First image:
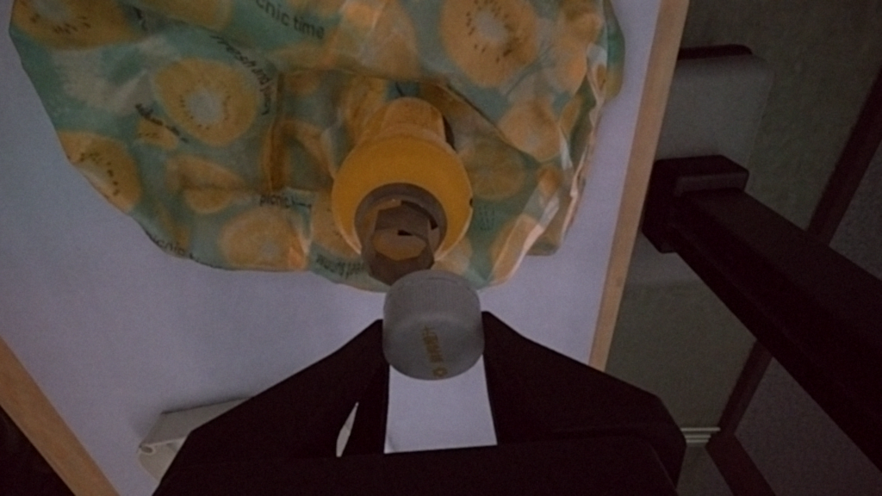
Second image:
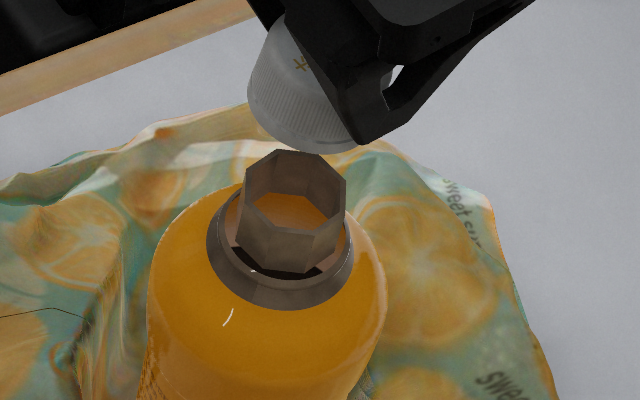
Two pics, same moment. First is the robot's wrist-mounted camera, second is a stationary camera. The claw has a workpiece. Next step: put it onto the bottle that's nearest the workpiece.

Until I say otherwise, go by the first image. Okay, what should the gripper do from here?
Swing the workpiece's rear end 7 degrees toward the viewer, pivoting on its leading end. Move the workpiece 11.8 mm to the left and 7.4 mm toward the viewer. Then slide it straight on.
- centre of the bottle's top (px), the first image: (397, 258)
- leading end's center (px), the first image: (431, 304)
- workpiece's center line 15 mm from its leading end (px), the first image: (433, 340)
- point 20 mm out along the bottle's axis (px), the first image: (394, 293)
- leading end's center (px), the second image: (311, 104)
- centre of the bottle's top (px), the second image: (295, 191)
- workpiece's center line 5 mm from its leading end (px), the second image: (316, 90)
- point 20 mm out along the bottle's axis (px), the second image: (309, 141)
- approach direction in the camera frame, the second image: [-0.16, 0.57, 0.80]
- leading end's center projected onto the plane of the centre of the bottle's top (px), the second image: (300, 144)
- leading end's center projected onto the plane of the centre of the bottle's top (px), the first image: (431, 276)
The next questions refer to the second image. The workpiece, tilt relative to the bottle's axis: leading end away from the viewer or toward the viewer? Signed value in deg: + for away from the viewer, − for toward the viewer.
-6
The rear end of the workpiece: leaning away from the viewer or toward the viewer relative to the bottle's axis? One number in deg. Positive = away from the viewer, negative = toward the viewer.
6
